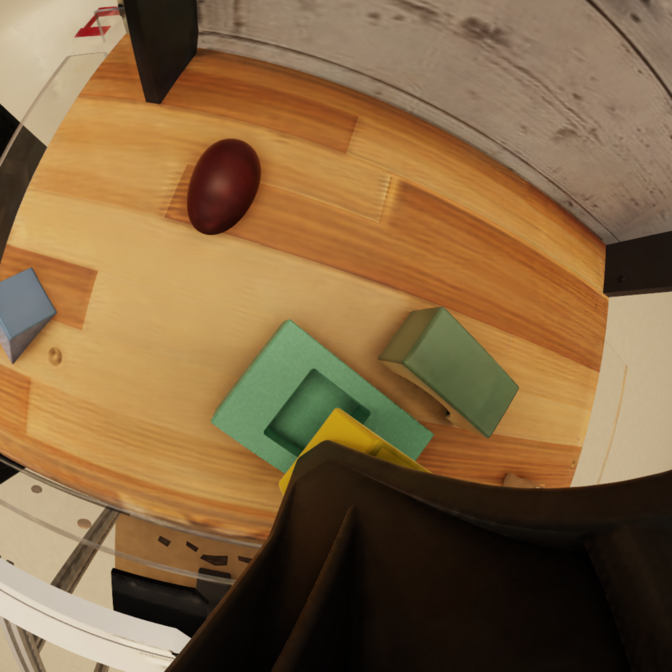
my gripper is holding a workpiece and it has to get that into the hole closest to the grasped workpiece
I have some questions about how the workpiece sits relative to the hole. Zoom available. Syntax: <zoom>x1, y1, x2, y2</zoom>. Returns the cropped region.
<zoom>200, 310, 440, 550</zoom>
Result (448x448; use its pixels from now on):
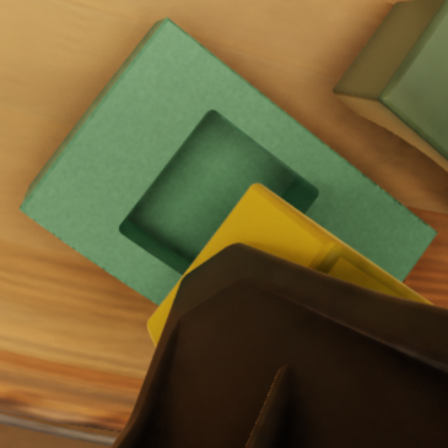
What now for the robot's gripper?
Tilt the workpiece's rear end 6° left and 4° toward the top of the picture, pivoting on its leading end. Move the workpiece 7 mm toward the top of the picture. Then slide it straight in.
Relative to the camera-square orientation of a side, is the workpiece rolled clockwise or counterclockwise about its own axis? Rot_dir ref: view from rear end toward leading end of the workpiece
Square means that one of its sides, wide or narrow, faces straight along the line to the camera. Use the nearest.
Counterclockwise
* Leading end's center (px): (261, 292)
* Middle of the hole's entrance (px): (221, 211)
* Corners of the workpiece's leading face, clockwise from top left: (252, 177), (369, 259), (269, 388), (141, 323)
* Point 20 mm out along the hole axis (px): (244, 239)
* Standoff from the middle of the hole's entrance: 29 mm
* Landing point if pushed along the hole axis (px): (225, 242)
